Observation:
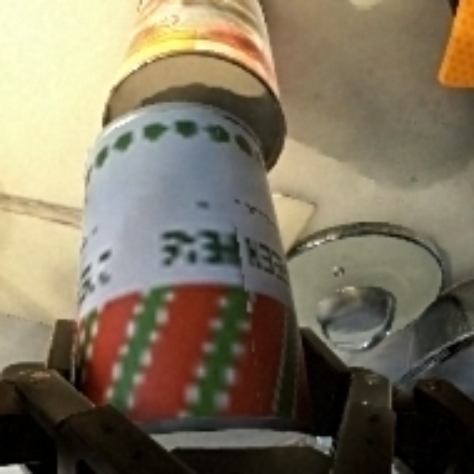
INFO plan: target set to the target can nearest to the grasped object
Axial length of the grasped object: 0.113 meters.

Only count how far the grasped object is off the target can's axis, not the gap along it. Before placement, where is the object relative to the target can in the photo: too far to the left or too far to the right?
It's too far to the left.
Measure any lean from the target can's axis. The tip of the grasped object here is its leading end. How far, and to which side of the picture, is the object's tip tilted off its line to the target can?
9.0° to the left
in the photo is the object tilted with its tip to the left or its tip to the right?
left
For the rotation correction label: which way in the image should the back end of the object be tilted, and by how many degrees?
Left, 9.0°
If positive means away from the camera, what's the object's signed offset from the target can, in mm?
+14.6 mm
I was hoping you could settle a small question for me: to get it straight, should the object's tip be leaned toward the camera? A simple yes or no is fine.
No
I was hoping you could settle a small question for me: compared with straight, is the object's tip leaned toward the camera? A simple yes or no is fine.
Yes
